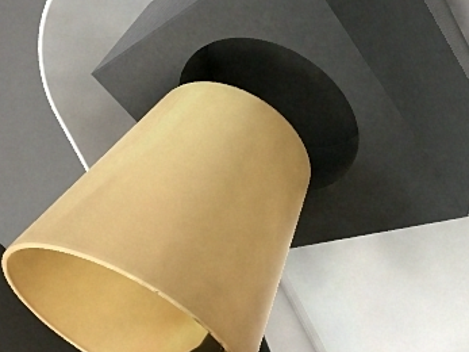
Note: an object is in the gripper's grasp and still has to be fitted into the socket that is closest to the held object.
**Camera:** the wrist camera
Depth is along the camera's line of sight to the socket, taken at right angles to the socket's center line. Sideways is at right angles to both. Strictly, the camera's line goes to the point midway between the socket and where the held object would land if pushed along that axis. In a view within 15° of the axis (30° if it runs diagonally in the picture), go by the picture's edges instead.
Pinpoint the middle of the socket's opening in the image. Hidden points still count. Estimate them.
(265, 123)
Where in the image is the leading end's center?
(233, 149)
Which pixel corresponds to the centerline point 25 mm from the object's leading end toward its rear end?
(202, 201)
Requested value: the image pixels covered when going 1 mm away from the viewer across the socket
2.1
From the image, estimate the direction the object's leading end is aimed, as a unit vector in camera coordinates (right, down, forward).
[0.40, -0.77, 0.49]
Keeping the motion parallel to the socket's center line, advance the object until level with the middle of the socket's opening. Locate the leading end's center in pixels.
(241, 135)
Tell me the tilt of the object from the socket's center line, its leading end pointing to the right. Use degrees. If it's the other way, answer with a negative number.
1
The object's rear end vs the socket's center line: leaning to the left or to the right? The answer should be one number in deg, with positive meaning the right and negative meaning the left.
-1
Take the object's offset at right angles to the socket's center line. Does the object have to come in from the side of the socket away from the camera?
Yes
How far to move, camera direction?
12 mm toward the camera.
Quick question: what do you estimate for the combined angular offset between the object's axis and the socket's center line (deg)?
1 degree
